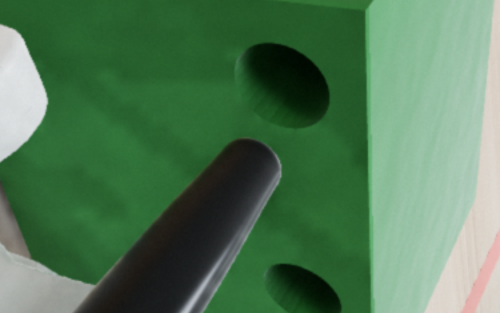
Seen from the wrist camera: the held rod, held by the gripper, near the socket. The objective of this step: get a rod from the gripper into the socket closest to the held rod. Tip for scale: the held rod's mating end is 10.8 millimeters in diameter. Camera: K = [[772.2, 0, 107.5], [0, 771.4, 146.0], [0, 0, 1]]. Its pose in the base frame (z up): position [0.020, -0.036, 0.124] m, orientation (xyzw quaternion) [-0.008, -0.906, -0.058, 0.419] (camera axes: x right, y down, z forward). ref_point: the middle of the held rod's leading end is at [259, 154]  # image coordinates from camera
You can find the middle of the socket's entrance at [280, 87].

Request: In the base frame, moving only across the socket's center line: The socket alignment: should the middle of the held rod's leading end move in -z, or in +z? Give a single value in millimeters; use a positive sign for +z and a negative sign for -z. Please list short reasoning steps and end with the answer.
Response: Move right ≈ -2.8 mm, along [-0.36, 0.55, 0.75]
Move away from the camera ≈ 4.0 mm, along [-0.41, 0.63, -0.66]
z: -2.8 × 0.75 + 4.0 × -0.66 = -4.7 mm
Final answer: -4.7

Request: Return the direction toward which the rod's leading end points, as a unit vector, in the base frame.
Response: [-0.83, -0.56, 0.01]

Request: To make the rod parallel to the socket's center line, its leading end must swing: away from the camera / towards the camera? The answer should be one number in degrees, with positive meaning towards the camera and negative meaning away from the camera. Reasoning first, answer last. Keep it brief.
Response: Leading end at [259, 154]
20 mm back along its center line: [168, 276]
If it were straight, that would be at [169, 276]
The difference has a component of 1.0 px away from the camera
At about 5.1 px/mm, that's 1.0 / 5.1 = 0.2 mm
Its rear end leans asin(0.2 / 20) = 1° that way, so its leading end points towards the camera
Final answer: -1

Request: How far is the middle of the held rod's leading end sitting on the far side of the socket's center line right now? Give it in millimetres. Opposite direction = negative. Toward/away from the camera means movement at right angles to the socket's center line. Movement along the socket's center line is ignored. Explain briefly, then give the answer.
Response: Leading end at [259, 154], socket at [280, 87]
Gap along the axis ≈ 15.0 mm
Pushed straight in, it lands at [312, 81]
Its miss has a component of 23.5 px towards the camera
Scale that way ≈ 5.86 px/mm
Offset = 23.5 / 5.86 = 4.0 mm
Final answer: -4.0

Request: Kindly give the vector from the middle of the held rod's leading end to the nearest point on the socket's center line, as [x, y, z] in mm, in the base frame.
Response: [-0.6, 0.9, -4.8]

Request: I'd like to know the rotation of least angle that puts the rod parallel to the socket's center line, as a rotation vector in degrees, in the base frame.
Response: [0, 0, 0]

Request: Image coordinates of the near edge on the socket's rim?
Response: [304, 54]

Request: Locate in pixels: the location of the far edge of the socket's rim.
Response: [259, 116]

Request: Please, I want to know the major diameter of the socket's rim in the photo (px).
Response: 103

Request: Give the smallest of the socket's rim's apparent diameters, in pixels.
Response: 75

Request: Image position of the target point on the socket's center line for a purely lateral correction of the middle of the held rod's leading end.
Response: [225, 157]
